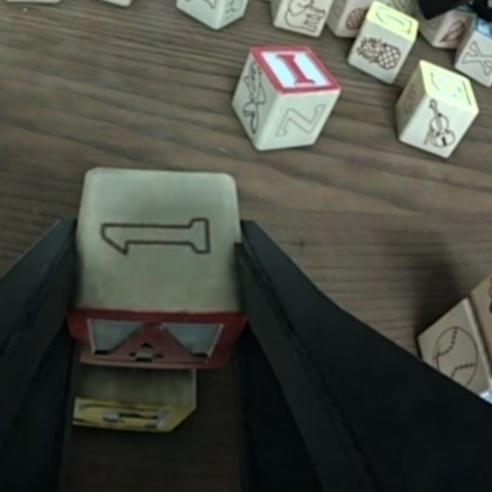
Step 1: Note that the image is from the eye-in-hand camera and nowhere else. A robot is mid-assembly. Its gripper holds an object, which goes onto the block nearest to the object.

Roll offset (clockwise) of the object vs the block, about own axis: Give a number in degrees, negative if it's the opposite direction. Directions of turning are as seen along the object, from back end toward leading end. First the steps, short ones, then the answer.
Across its leading end, its midline runs from (87, 301) to (217, 307)
Matched to the block, that would run from (87, 301) to (217, 307)
So it's rolled about 0°
Answer: 0
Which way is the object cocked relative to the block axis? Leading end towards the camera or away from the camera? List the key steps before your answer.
Leading end at (152, 305)
30 mm back along its center line: (159, 234)
If it were straight, that would be at (182, 234)
The difference has a component of 7.6 px towards the camera
At about 4.58 px/mm, that's 7.6 / 4.58 = 1.7 mm
Its back end leans asin(1.7 / 30) = 3° that way, so its leading end points away from the camera
Answer: Away
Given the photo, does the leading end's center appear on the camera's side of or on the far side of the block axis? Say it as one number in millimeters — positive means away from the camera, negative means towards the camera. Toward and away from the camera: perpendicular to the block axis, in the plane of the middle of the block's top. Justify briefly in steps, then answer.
Leading end at (152, 305), block at (130, 339)
Gap along the axis ≈ 4.1 mm
Pushed straight on, it lands at (149, 313)
Its miss has a component of 31.1 px away from the camera
Scale that way ≈ 3.9 px/mm
Offset = 31.1 / 3.9 = 8.0 mm
Answer: 8.0
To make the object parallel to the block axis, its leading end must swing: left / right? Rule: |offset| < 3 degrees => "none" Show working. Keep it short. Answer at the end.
Leading end at (152, 305)
30 mm back along its center line: (159, 234)
If it were straight, that would be at (182, 234)
The difference has a component of 20.5 px left
At about 5.7 px/mm, that's 20.5 / 5.7 = 3.6 mm
Its back end leans asin(3.6 / 30) = 7° that way, so its leading end points right
Answer: Left
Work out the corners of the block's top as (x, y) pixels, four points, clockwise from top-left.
(73, 272), (194, 286), (196, 408), (56, 395)
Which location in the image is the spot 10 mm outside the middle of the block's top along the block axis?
(137, 322)
